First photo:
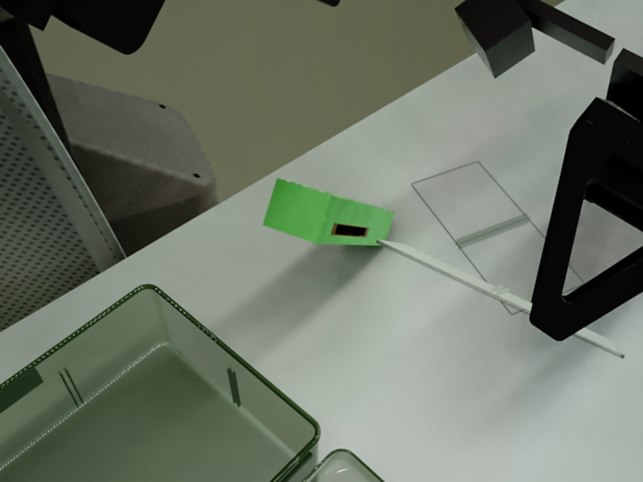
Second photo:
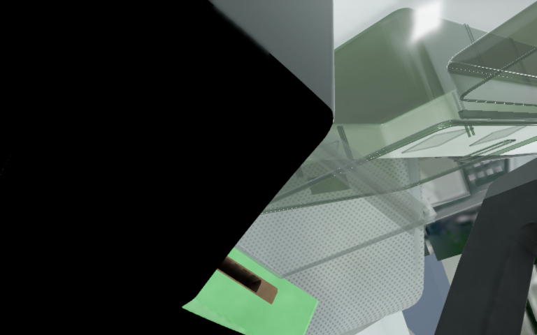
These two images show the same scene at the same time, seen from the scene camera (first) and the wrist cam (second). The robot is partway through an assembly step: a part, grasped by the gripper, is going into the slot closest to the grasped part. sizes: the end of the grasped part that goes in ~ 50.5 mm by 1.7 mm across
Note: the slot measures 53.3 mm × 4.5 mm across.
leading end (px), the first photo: (389, 243)
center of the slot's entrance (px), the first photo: (351, 231)
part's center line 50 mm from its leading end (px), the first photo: (489, 289)
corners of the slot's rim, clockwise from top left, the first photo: (337, 224), (366, 228), (363, 236), (334, 234)
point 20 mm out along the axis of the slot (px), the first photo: (391, 244)
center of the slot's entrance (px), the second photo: (187, 240)
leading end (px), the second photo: (209, 228)
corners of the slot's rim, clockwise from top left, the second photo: (115, 185), (261, 280), (255, 292), (106, 198)
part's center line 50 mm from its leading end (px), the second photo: (318, 159)
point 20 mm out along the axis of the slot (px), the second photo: (210, 226)
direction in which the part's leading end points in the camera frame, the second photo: [-0.52, 0.36, 0.78]
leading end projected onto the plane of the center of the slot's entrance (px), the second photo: (187, 241)
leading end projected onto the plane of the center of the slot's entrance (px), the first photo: (351, 230)
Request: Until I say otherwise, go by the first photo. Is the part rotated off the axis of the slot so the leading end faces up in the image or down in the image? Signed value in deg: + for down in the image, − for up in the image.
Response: -7
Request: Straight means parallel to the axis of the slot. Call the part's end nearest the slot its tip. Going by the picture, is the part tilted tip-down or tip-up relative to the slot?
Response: tip-up
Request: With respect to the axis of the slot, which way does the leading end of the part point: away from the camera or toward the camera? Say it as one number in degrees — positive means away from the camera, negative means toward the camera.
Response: 3
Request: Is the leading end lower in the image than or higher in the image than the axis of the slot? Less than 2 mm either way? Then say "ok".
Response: ok
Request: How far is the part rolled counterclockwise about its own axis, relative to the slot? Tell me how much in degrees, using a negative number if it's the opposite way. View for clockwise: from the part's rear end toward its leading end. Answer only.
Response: 0
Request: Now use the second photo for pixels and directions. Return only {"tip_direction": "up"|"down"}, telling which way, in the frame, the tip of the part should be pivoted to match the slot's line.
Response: {"tip_direction": "up"}
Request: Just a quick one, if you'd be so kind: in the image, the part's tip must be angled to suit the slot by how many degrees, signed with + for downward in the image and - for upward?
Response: -4°
